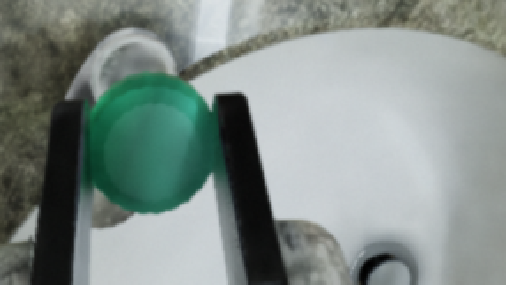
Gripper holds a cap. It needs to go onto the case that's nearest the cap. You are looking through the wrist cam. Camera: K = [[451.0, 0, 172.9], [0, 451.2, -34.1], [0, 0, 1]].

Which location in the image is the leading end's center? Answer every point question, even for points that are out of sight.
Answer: (150, 135)

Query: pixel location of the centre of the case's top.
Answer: (135, 80)

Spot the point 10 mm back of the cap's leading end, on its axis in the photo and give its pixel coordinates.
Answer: (152, 151)

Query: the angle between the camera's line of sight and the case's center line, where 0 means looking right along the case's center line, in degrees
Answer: 18°

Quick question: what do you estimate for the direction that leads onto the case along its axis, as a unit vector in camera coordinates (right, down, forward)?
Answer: [-0.15, -0.05, 0.99]

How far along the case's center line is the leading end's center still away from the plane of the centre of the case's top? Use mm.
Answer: 30.0 mm

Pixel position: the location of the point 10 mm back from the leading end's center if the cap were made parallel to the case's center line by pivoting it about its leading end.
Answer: (155, 154)

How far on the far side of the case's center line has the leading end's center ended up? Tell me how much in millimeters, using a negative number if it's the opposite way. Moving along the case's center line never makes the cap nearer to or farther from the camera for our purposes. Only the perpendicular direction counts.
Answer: 4.9

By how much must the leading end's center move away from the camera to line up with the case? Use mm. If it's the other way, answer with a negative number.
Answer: -4.9

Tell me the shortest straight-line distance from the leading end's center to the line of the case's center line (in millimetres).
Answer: 5.0 mm
